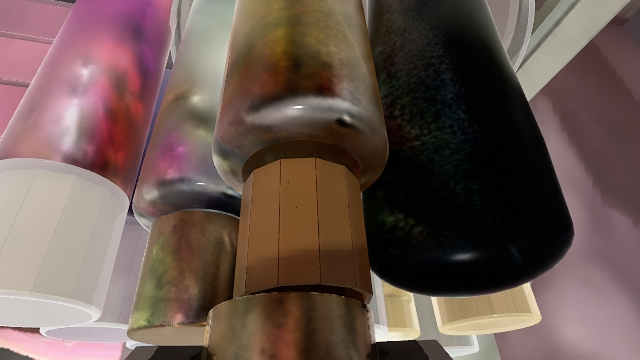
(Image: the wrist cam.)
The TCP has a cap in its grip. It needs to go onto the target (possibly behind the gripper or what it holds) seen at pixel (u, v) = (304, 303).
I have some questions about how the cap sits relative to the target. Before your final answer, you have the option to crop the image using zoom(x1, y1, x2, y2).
zoom(130, 50, 440, 360)
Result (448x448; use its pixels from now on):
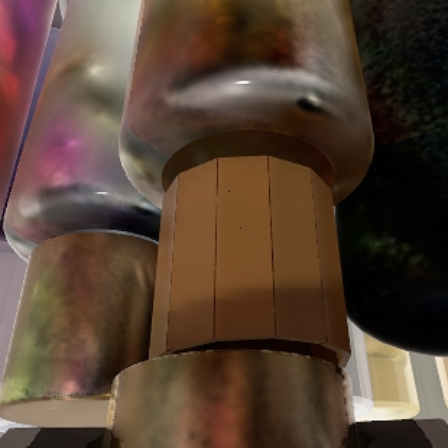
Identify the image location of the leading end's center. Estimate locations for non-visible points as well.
[233, 386]
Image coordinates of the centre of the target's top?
[251, 366]
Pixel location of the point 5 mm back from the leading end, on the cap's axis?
[233, 417]
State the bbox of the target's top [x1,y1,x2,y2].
[149, 336, 350, 387]
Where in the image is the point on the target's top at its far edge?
[250, 387]
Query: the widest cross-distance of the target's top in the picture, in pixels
201 px
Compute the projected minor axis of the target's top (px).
50 px
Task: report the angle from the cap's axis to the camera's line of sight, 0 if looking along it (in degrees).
76 degrees
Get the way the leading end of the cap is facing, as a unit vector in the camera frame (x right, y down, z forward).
[-0.03, -0.81, 0.58]
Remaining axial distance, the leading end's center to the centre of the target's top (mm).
2.7 mm
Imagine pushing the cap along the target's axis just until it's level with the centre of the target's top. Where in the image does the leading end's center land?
[233, 370]
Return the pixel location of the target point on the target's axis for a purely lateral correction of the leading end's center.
[252, 382]
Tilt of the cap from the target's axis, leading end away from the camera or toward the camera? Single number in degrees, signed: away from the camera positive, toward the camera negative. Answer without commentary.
+3
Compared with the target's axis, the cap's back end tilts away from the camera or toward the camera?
toward
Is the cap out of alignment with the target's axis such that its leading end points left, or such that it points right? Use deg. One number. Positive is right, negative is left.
+1
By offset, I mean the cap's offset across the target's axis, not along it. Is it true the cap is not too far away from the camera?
No
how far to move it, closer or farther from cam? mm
closer, 2.1 mm
